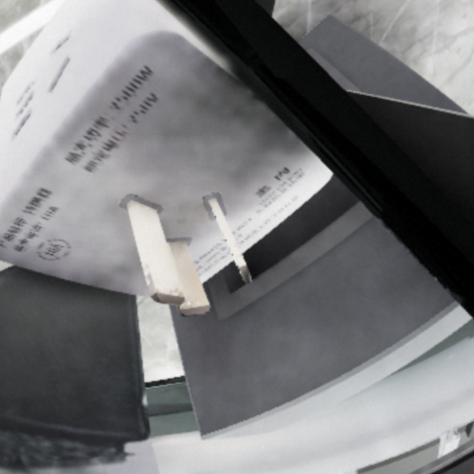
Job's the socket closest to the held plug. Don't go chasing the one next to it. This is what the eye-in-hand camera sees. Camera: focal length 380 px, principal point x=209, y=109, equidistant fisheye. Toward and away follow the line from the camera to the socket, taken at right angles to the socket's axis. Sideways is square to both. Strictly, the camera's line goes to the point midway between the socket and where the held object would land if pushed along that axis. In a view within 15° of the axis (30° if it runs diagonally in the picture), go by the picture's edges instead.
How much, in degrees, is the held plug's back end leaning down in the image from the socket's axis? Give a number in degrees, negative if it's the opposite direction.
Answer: 5

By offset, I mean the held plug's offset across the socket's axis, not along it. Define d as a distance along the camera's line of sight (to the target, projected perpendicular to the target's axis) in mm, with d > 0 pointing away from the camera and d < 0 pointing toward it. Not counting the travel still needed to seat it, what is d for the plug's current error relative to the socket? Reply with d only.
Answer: 4

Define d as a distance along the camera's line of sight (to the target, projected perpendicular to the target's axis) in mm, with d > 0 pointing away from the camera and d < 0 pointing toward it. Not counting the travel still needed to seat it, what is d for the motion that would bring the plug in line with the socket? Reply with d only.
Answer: -4

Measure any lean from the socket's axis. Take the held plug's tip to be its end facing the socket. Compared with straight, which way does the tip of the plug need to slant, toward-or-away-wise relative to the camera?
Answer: Toward the camera

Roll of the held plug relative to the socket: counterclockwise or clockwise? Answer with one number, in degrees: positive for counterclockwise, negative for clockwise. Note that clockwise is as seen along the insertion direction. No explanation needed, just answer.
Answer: 1
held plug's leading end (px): x=215, y=170
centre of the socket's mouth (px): x=275, y=167
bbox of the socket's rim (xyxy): [188, 64, 402, 294]
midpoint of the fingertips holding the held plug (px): x=147, y=144
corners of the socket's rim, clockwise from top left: x=188, y=167, x=306, y=64, x=402, y=164, x=230, y=294
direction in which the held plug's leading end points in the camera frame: [0.65, 0.44, 0.62]
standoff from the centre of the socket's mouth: 16 mm
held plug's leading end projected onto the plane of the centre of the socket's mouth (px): x=246, y=192
